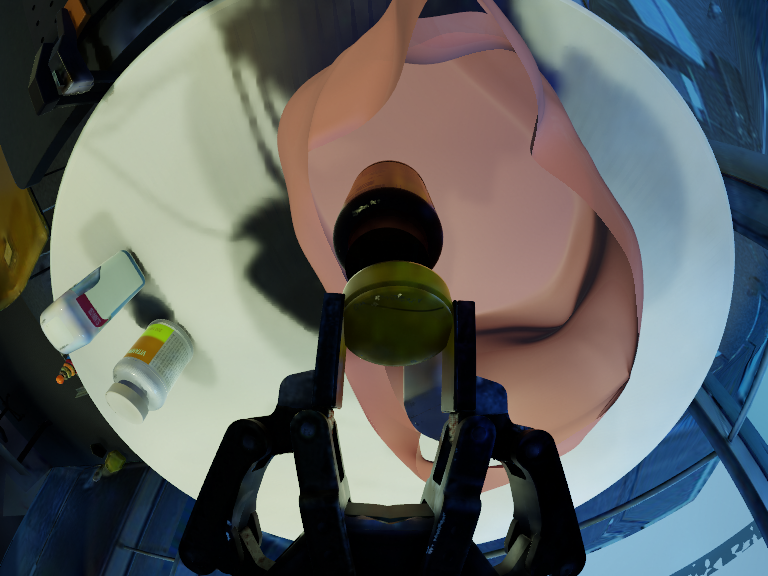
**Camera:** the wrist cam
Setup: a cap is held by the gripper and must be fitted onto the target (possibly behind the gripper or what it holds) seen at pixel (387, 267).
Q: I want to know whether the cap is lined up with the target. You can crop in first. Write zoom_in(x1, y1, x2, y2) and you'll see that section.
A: zoom_in(290, 150, 500, 360)
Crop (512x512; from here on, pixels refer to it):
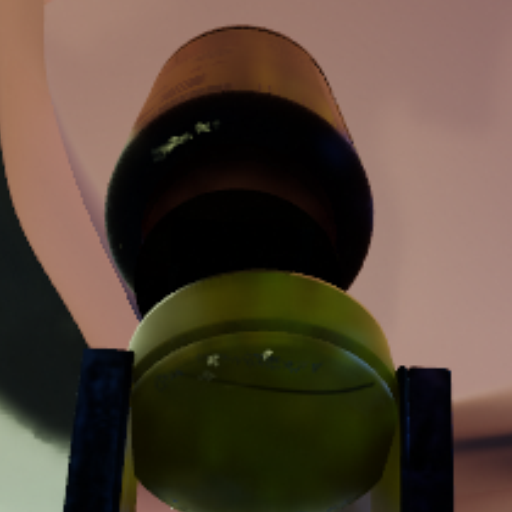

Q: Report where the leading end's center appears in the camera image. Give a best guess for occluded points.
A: (258, 376)

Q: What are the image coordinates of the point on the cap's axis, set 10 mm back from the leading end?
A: (259, 425)

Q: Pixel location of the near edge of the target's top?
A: (236, 187)

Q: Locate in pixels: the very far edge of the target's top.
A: (237, 375)

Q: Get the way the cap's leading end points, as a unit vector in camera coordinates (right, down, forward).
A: [0.01, -0.66, 0.75]

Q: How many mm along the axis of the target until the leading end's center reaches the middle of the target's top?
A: 7.8 mm

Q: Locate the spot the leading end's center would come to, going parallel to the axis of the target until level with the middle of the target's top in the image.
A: (258, 349)

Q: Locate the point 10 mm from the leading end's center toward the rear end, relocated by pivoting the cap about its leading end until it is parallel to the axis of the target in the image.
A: (259, 414)

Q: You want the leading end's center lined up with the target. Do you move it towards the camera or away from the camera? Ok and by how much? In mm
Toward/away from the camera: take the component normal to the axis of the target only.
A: 11.1 mm towards

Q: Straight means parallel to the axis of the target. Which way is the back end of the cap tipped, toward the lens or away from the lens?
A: Away from the lens

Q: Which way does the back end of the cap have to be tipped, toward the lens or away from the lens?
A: Toward the lens

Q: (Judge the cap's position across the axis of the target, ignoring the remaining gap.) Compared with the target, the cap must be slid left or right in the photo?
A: Left
